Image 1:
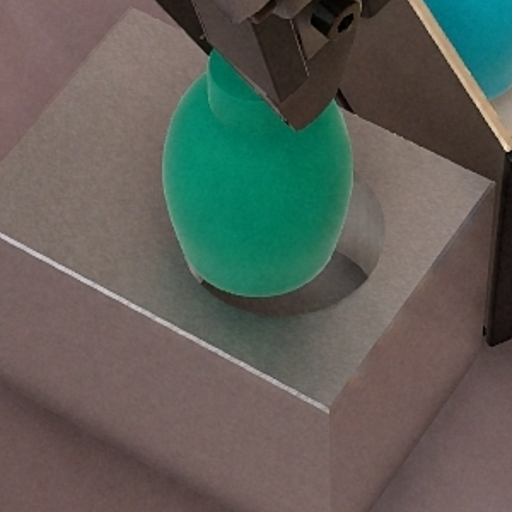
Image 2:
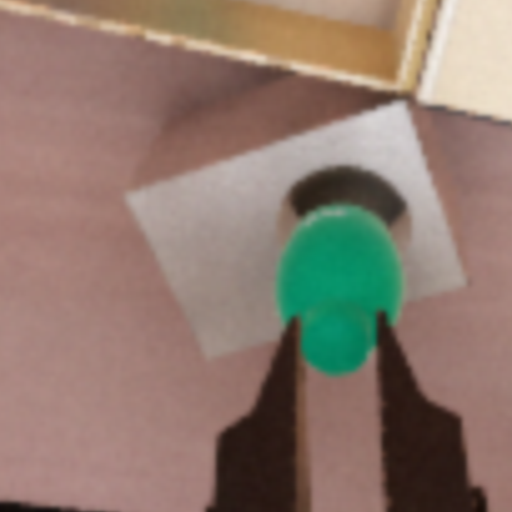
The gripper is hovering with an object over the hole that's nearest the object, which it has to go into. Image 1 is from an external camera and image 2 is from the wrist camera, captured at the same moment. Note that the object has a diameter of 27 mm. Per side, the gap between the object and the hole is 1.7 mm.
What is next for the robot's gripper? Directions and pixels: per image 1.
Shift the object 3.6 mm right and 2.1 mm away from the camera. Then push it straight in.
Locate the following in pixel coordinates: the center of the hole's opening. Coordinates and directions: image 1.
[282, 230]
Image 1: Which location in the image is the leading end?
[258, 235]
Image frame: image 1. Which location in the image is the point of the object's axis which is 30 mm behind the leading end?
[257, 112]
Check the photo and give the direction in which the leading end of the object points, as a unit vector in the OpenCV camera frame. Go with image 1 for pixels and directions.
[0.03, 0.53, 0.85]
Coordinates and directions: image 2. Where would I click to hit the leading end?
[341, 249]
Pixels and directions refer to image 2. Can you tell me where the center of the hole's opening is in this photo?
[343, 229]
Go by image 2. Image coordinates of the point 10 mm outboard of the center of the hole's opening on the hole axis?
[341, 249]
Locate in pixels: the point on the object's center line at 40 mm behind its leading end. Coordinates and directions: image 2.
[335, 344]
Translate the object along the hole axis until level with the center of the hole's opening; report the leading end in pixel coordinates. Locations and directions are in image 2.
[342, 245]
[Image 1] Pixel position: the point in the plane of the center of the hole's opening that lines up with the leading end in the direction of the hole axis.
[258, 242]
